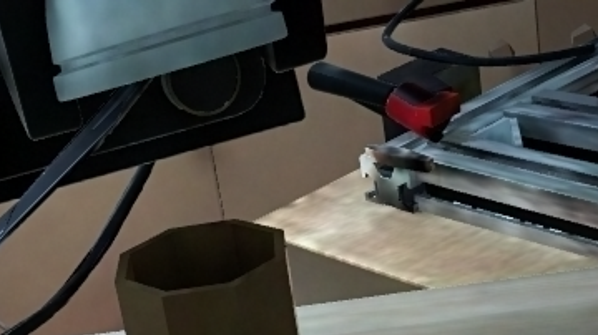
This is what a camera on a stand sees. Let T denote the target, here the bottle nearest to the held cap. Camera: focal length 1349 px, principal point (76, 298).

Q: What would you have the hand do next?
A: Swing the held cap's top 5° right and 14° toward the camera, pivoting on its leading end. Shift the held cap 1.7 mm away from the camera. Then slide it straight on.

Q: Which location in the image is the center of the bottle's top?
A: (200, 256)

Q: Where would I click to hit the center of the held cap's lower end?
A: (172, 69)

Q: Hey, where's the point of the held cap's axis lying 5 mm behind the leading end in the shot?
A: (162, 31)

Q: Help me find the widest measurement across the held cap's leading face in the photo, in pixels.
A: 239 px

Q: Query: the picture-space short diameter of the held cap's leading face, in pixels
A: 5 px

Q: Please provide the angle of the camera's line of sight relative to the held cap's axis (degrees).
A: 89°

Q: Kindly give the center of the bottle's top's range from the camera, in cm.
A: 18.4 cm

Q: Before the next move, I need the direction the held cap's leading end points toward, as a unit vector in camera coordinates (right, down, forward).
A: [0.28, 0.95, 0.15]

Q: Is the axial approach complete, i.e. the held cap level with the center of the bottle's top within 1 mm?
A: no

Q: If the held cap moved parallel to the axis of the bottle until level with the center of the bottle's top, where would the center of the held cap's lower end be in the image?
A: (207, 259)
